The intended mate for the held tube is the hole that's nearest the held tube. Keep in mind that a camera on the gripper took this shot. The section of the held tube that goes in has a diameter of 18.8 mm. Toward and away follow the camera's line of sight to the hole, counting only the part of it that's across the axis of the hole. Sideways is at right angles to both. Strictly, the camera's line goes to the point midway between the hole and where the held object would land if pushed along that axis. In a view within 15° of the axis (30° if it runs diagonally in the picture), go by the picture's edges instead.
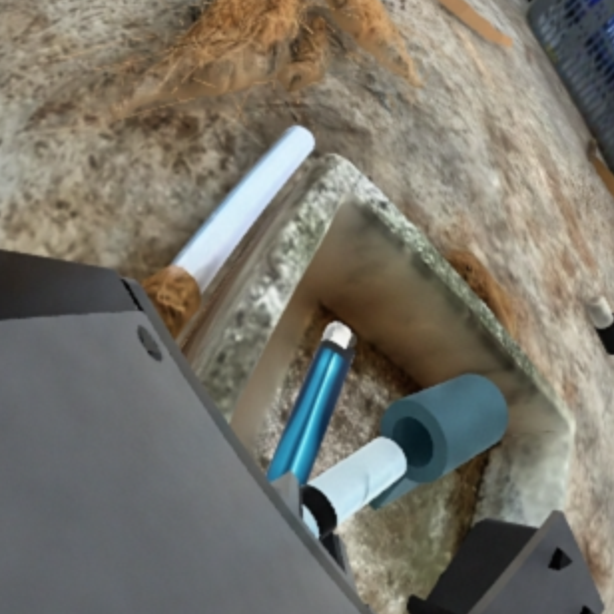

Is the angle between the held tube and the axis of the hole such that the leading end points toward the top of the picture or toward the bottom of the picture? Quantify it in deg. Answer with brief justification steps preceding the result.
Leading end at (388, 457)
30 mm back along its center line: (339, 492)
If it were straight, that would be at (333, 483)
The difference has a component of 10.5 px toward the bottom of the picture
At about 2.66 px/mm, that's 10.5 / 2.66 = 3.9 mm
Its rear end leans asin(3.9 / 30) = 7° that way, so its leading end points toward the top of the picture
=> up, 7°
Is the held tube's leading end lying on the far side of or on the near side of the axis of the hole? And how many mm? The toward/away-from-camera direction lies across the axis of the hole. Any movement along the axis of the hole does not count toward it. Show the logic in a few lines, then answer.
Leading end at (388, 457), hole at (412, 442)
Gap along the axis ≈ 4.4 mm
Pushed straight in, it lands at (395, 453)
Its miss has a component of 19.9 px to the far side
Scale that way ≈ 1.65 px/mm
Offset = 19.9 / 1.65 = 12.1 mm
=> far side, 12.1 mm
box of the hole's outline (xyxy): [392, 416, 433, 467]
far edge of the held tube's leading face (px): (375, 463)
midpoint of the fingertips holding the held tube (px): (302, 518)
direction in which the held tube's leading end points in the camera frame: [0.61, -0.33, 0.72]
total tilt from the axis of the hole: 8°
